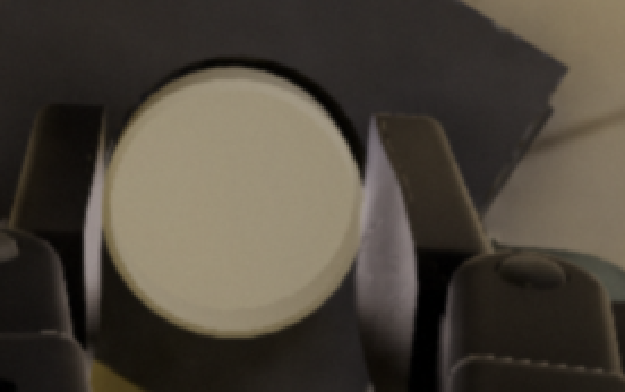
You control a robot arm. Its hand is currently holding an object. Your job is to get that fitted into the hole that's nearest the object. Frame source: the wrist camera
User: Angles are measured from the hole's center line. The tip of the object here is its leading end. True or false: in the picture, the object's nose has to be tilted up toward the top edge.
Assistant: False

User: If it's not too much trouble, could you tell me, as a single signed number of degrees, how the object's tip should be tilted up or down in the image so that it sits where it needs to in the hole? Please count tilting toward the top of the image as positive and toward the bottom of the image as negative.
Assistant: -9°

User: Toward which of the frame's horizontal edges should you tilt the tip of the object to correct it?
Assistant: Toward the bottom edge

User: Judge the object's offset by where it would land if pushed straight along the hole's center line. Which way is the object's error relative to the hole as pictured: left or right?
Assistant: Left

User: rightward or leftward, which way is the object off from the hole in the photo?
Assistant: leftward
